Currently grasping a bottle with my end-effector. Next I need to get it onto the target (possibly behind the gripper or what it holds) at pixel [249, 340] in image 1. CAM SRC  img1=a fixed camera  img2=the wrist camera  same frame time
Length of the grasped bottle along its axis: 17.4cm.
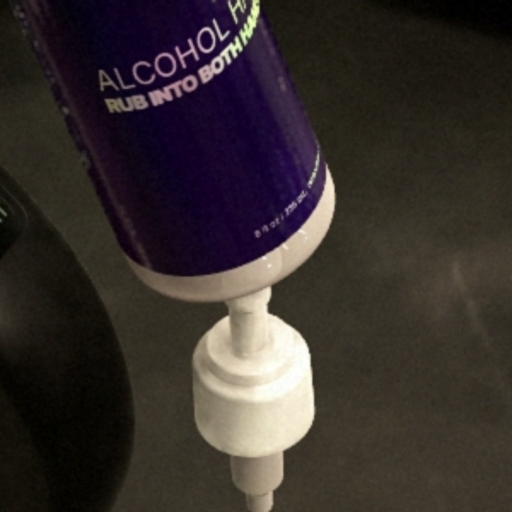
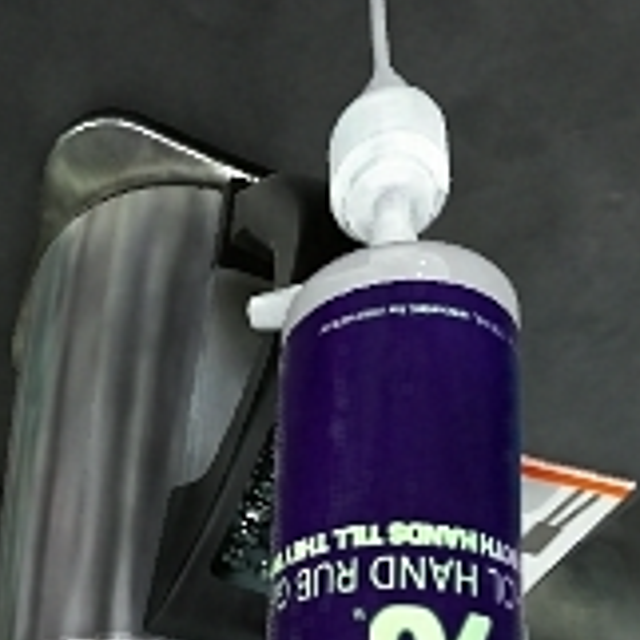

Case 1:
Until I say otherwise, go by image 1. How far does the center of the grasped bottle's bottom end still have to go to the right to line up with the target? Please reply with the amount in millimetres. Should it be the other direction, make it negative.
1.6
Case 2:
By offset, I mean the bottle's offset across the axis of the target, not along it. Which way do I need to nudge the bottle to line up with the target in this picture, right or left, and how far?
Right, 1.6 mm
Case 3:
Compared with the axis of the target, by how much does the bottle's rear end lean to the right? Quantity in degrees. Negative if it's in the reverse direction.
-14
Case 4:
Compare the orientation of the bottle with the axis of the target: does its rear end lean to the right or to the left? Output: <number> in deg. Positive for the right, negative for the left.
-14
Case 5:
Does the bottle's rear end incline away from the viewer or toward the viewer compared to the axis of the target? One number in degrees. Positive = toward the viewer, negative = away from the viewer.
-2
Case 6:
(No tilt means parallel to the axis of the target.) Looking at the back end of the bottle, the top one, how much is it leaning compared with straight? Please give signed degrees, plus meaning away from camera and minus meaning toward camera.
+2°
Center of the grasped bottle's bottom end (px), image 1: (235, 232)
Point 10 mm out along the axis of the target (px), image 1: (247, 309)
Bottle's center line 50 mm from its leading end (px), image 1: (162, 62)
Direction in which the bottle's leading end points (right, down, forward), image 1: [0.29, 0.69, 0.66]
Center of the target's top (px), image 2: (390, 207)
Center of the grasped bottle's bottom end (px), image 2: (396, 313)
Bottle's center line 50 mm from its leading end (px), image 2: (393, 534)
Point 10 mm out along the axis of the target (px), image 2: (392, 235)
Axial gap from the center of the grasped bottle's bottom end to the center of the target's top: 34.1 mm
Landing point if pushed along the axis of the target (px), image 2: (390, 214)
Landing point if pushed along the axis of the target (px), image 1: (242, 341)
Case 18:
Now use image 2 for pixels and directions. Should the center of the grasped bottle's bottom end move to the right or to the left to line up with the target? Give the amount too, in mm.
Right, 0.1 mm
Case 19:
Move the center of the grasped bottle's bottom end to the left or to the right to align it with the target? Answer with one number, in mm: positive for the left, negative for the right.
-0.1
